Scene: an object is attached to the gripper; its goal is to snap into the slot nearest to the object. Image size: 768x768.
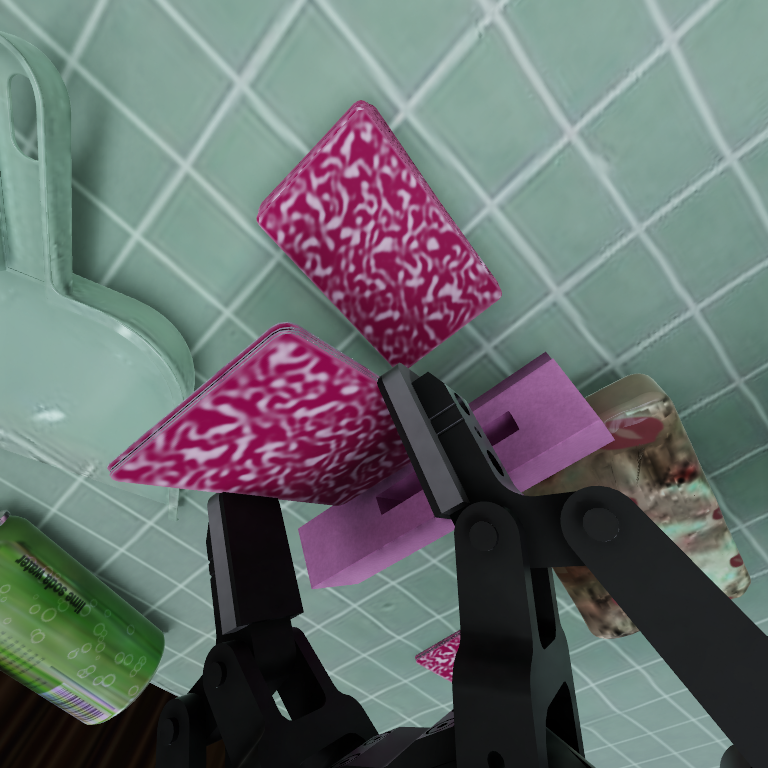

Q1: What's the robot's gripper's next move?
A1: Tilt the object's tail end 3.7 degrees farther from the camera, pivoting on its leading end. Move the object 5 mm up in the image and 14 mm closer to the camera. Then guide it straight in.
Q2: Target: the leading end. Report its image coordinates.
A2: (397, 468)
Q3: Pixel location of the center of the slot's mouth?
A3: (441, 465)
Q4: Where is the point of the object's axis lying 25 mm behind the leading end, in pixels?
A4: (360, 457)
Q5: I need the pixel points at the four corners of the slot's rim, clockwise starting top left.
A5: (375, 496), (508, 410), (520, 428), (381, 515)
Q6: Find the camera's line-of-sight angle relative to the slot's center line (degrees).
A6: 28.4
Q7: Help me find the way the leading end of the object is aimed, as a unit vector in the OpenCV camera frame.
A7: [0.52, 0.31, 0.80]
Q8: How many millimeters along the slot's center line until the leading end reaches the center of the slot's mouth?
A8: 7 mm
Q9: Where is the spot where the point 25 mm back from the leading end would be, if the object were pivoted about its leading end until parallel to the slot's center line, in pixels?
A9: (356, 457)
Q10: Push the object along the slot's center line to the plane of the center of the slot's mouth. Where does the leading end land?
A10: (407, 470)
